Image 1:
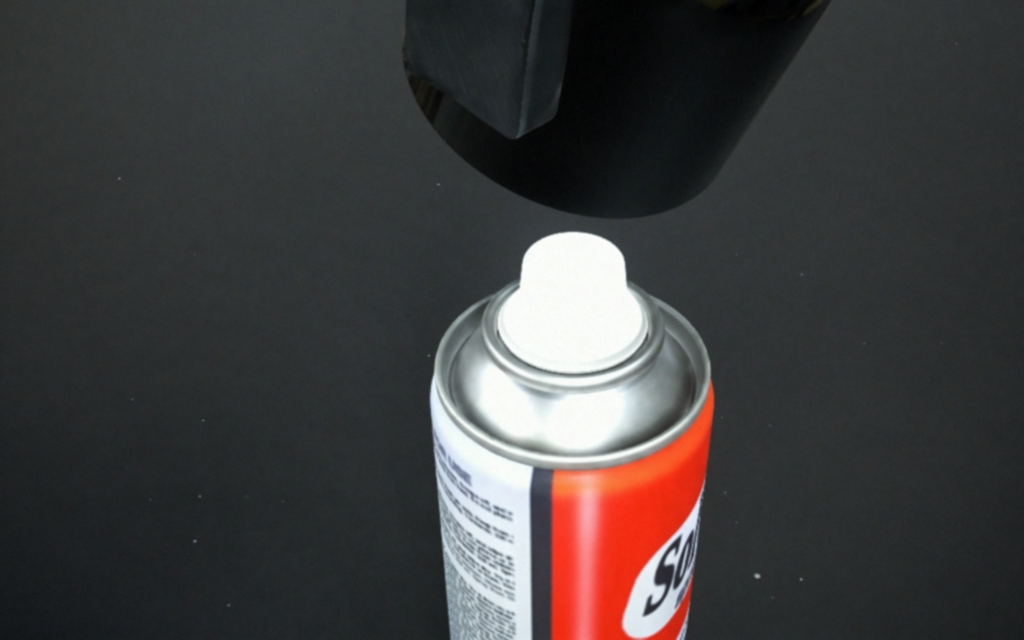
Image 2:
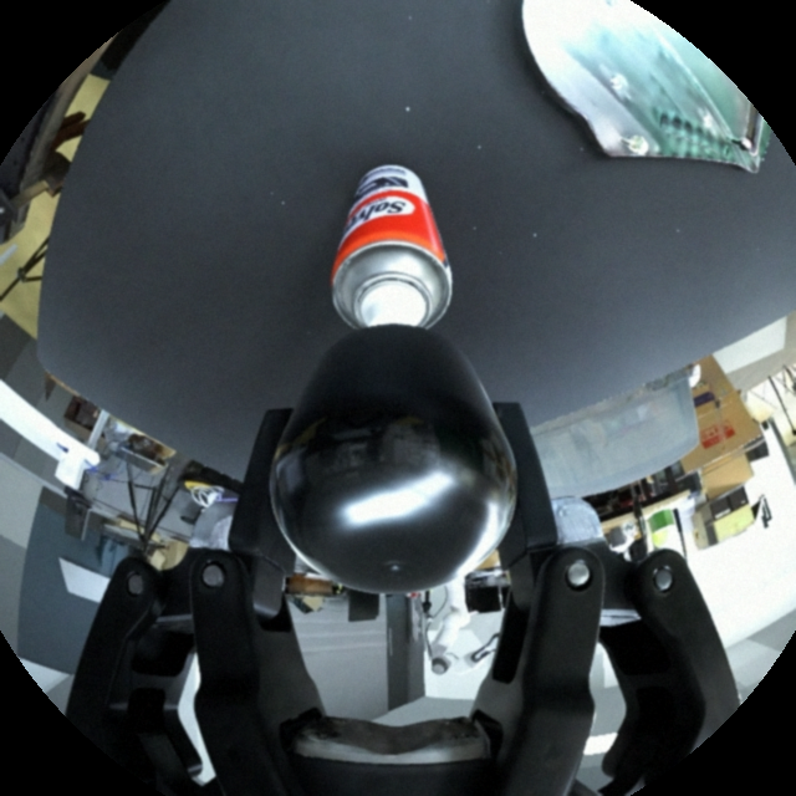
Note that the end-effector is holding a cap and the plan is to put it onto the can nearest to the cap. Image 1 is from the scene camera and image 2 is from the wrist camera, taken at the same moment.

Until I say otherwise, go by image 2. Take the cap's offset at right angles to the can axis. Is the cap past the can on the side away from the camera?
Yes
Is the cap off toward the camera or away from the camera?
away from the camera
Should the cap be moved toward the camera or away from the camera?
toward the camera
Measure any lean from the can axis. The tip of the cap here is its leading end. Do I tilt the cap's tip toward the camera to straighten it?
Yes.
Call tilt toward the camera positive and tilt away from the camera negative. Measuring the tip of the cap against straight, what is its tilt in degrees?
-24.8°
